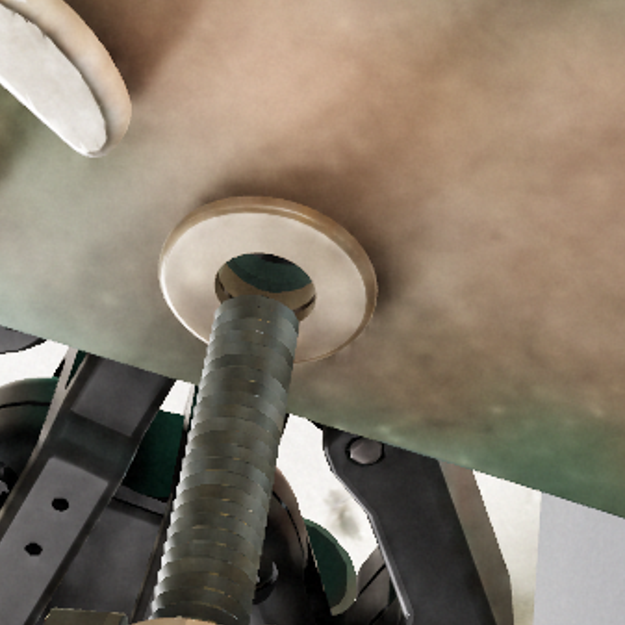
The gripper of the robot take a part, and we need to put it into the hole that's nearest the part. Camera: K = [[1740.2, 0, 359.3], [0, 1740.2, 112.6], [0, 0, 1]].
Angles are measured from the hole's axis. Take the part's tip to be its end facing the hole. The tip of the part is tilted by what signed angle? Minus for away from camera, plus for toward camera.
+5°

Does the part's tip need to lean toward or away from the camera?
It needs to lean away from the camera.

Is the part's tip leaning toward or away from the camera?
It's leaning toward the camera.

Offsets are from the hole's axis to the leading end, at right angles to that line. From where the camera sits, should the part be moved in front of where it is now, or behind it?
behind

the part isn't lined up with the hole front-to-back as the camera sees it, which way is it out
forward, toward the camera

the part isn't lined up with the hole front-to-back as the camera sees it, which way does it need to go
back, away from the camera

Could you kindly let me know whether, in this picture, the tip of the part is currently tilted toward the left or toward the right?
The tip is tilted toward the left.

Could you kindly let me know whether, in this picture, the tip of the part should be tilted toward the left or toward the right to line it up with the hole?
The tip should be tilted toward the right.

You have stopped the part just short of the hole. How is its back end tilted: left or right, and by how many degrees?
Right, 3°
